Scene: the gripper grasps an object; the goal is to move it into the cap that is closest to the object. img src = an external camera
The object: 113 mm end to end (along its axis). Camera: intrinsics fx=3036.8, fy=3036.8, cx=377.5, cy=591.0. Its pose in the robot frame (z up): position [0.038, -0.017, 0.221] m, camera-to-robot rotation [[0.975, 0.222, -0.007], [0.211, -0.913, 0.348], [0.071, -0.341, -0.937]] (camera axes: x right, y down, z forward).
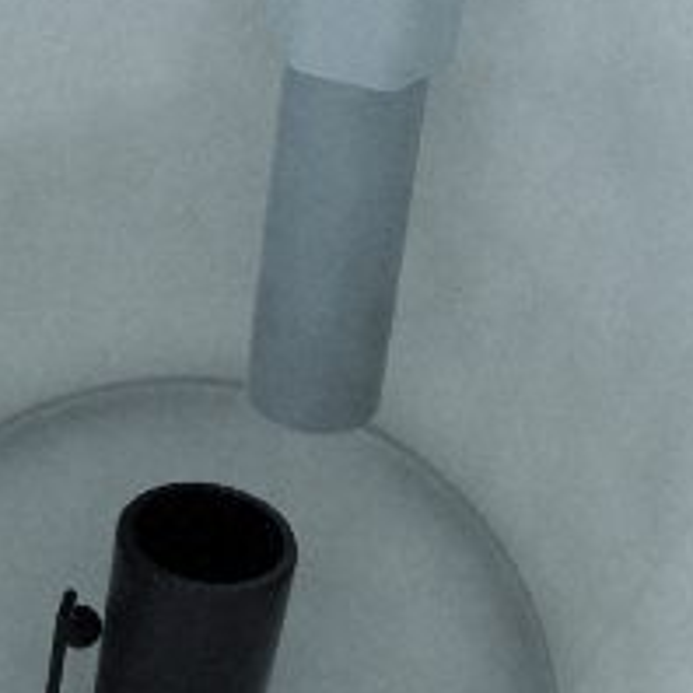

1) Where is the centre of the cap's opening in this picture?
(208, 535)

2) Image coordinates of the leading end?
(313, 391)

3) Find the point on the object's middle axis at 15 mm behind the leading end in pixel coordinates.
(339, 201)

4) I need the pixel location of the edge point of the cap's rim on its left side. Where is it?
(131, 521)

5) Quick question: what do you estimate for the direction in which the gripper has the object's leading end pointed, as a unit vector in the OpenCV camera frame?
[-0.12, 0.74, 0.66]

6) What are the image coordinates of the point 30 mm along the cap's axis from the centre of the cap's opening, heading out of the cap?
(277, 147)

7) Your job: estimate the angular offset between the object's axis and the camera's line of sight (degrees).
52°

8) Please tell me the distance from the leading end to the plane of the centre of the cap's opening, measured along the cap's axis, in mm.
11.4 mm

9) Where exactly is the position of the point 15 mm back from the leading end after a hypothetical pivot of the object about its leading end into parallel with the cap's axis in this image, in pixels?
(352, 194)

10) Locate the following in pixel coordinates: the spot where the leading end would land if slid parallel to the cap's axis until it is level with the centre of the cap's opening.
(286, 529)

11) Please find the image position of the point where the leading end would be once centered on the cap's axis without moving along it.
(233, 396)

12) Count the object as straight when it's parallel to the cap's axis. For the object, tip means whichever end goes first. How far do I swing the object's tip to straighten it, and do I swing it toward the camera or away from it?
4°, toward the camera

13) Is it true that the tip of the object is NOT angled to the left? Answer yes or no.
yes

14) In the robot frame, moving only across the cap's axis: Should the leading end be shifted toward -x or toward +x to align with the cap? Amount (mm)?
-x, 4.9 mm

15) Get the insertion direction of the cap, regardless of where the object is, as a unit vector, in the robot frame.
[0.00, -0.53, -0.85]

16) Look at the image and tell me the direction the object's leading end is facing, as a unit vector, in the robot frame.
[0.04, -0.47, -0.88]

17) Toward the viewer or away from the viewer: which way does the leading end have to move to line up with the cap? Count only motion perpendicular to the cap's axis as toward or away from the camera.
Toward

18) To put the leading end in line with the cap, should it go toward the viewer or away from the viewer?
Toward

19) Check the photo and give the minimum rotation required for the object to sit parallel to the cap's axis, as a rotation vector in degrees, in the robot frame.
[-4, 2, -1]
